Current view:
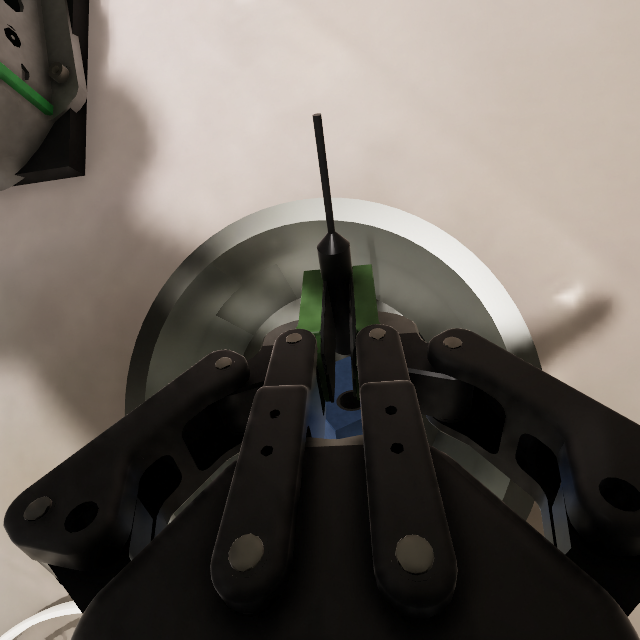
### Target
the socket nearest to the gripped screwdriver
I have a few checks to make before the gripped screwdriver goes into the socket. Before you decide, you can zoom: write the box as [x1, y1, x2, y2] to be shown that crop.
[250, 220, 450, 420]
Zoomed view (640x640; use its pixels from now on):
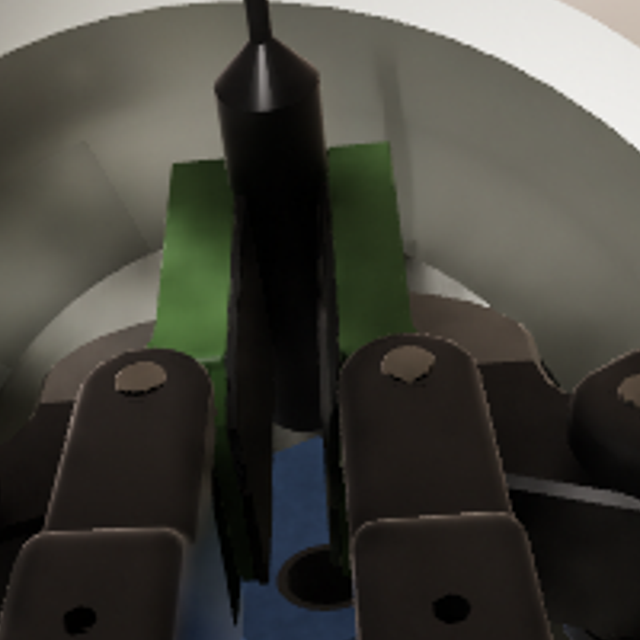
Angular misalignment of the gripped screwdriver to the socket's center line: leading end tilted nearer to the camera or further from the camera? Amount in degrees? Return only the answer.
Further, 15°
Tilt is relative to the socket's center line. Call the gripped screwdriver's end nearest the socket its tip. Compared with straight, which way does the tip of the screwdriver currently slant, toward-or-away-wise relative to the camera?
Away from the camera
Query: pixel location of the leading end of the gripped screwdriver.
(308, 416)
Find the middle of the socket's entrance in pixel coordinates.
(329, 576)
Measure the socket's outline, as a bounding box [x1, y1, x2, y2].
[285, 549, 372, 604]
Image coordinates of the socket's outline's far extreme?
(325, 549)
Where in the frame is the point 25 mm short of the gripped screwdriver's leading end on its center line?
(289, 267)
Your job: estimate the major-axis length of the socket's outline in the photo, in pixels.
87 px
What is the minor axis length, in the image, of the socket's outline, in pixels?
55 px
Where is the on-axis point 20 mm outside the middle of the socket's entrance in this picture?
(313, 454)
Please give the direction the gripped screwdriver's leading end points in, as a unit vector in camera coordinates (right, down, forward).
[0.13, 0.74, 0.66]
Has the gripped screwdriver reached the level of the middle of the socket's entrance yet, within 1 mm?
No
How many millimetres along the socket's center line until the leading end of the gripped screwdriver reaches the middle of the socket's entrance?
26 mm
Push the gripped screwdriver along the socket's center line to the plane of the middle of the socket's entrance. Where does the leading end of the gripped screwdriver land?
(328, 578)
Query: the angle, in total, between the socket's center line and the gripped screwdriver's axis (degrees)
15°
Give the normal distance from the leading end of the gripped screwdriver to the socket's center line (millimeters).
0 mm
